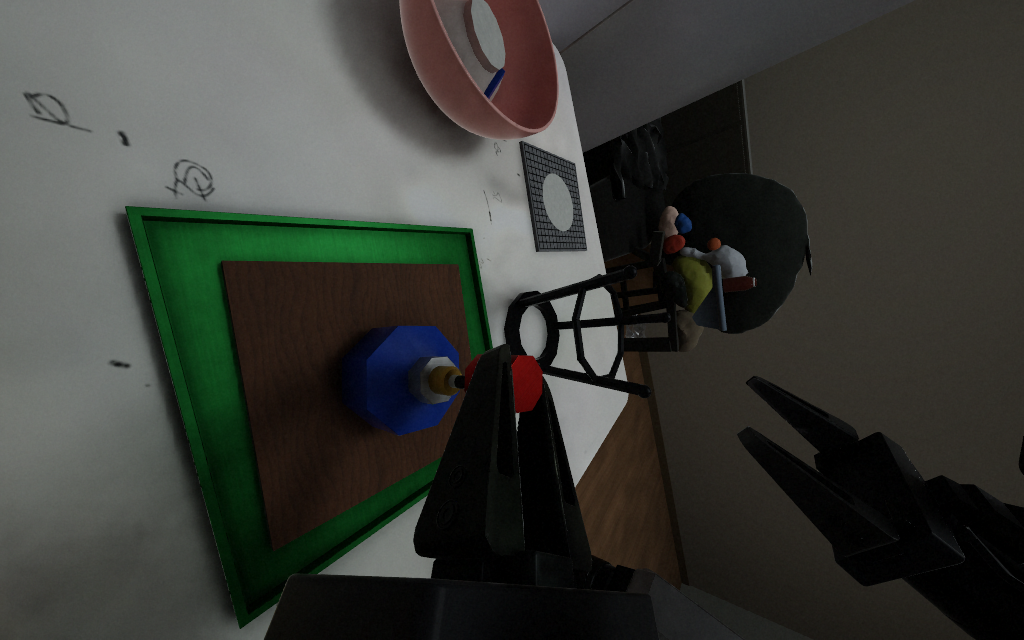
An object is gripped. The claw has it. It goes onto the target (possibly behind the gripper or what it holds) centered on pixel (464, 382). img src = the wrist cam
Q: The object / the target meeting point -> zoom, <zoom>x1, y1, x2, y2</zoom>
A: <zoom>440, 340, 540, 440</zoom>
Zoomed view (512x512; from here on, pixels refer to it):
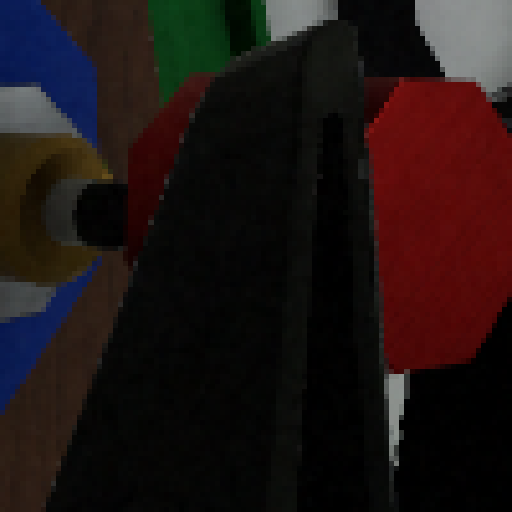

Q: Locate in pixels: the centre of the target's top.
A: (125, 216)

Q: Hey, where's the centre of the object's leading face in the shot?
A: (224, 200)

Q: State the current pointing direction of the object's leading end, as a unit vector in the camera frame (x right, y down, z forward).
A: [-0.73, 0.06, 0.68]

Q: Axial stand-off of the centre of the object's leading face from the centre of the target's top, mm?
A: 16 mm

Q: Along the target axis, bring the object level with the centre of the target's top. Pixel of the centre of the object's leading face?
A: (113, 190)

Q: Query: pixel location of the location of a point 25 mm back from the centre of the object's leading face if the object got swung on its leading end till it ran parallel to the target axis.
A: (427, 218)

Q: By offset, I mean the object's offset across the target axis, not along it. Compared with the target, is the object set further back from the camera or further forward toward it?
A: Further forward

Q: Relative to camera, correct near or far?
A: Far

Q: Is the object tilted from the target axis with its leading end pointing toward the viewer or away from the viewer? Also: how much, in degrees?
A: away, 1.8 degrees

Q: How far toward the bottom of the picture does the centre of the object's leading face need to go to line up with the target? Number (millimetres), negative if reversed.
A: +3

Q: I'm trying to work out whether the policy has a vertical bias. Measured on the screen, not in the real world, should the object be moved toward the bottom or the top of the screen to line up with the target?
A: Bottom
